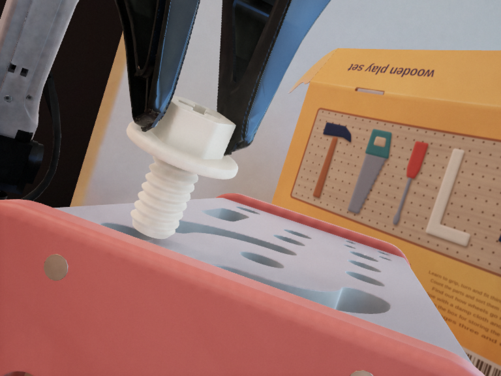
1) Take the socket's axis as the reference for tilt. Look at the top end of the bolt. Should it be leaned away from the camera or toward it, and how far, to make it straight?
Away from the camera, 11 degrees
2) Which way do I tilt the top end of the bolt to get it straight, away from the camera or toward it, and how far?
Away from the camera, 11 degrees
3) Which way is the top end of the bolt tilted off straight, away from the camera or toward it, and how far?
Toward the camera, 11 degrees
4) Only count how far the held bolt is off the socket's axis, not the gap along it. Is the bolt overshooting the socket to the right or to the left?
right
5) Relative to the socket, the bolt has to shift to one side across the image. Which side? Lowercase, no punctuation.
left
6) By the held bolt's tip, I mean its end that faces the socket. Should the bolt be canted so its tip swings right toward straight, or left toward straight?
Right
